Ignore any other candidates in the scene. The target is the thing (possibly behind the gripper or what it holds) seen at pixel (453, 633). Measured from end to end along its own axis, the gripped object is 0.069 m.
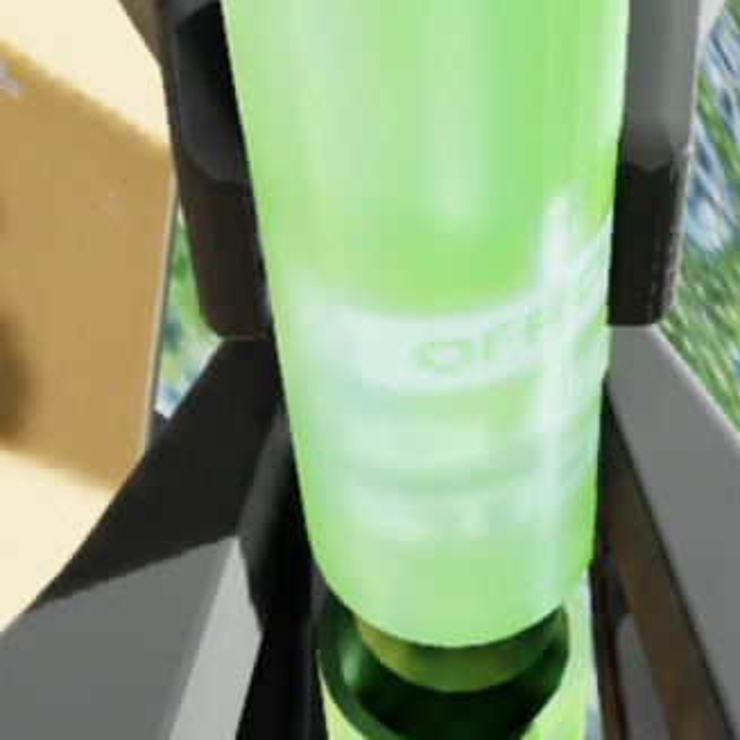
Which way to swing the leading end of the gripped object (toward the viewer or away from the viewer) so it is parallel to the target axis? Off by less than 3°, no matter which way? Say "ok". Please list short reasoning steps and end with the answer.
Leading end at [457, 588]
50 mm back along its center line: [430, 71]
If it were straight, that would be at [445, 58]
The difference has a component of 12.2 px toward the viewer
At about 14.03 px/mm, that's 12.2 / 14.03 = 0.9 mm
Its tail end leans asin(0.9 / 50) = 1° that way, so its leading end points away from the viewer
Final answer: ok

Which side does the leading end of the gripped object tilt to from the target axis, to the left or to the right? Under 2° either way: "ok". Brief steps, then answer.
Leading end at [457, 588]
50 mm back along its center line: [430, 71]
If it were straight, that would be at [445, 58]
The difference has a component of 15.1 px to the left
At about 20.41 px/mm, that's 15.1 / 20.41 = 0.7 mm
Its tail end leans asin(0.7 / 50) = 1° that way, so its leading end points to the right
Final answer: ok

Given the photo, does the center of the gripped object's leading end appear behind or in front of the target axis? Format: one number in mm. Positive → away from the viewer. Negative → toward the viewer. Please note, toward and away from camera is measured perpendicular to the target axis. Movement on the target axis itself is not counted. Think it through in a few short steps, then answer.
Leading end at [457, 588], target at [453, 633]
Gap along the axis ≈ 2.8 mm
Pushed straight in, it lands at [458, 609]
Its miss has a component of 24.5 px away from the viewer
Scale that way ≈ 13.42 px/mm
Offset = 24.5 / 13.42 = 1.8 mm
Final answer: 1.8

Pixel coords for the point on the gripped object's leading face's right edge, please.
[565, 585]

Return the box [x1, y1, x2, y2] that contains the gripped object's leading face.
[351, 493, 565, 691]

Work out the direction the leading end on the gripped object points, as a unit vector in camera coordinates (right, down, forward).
[0.05, 0.73, 0.68]

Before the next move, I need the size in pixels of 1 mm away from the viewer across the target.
13.6
